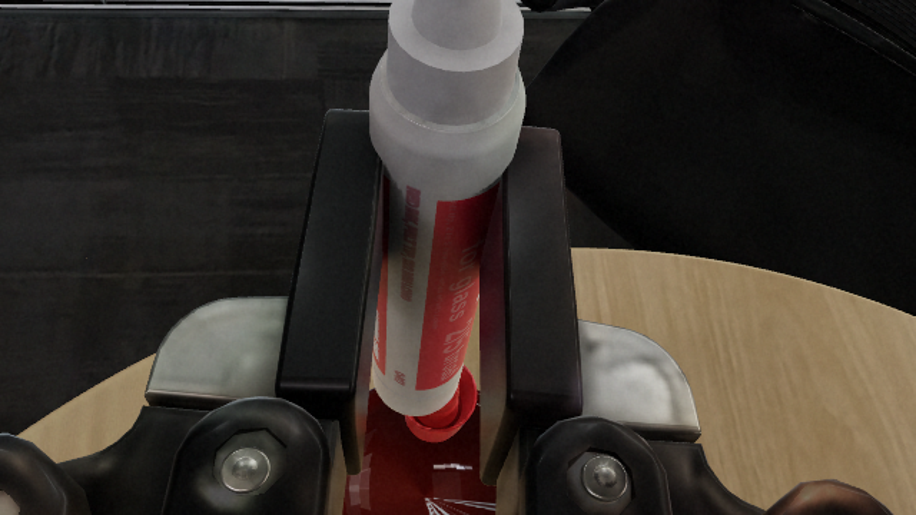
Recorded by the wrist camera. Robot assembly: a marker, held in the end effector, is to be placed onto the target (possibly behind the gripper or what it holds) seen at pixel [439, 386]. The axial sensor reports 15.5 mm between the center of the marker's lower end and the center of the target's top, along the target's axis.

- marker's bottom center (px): (416, 375)
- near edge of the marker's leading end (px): (409, 417)
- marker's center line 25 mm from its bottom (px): (421, 329)
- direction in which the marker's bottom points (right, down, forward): [-0.09, 0.47, 0.88]
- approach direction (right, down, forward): [-0.08, 0.43, 0.90]
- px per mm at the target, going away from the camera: 4.2
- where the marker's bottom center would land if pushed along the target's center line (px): (414, 395)
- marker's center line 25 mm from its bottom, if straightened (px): (419, 335)
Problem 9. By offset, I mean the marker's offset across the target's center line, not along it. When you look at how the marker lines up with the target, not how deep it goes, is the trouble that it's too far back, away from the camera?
No
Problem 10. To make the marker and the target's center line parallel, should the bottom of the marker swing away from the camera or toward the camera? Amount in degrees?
away, 3°
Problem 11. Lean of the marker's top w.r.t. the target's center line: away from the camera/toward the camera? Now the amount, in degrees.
away, 3°
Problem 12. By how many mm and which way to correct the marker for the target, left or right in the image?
6 mm right
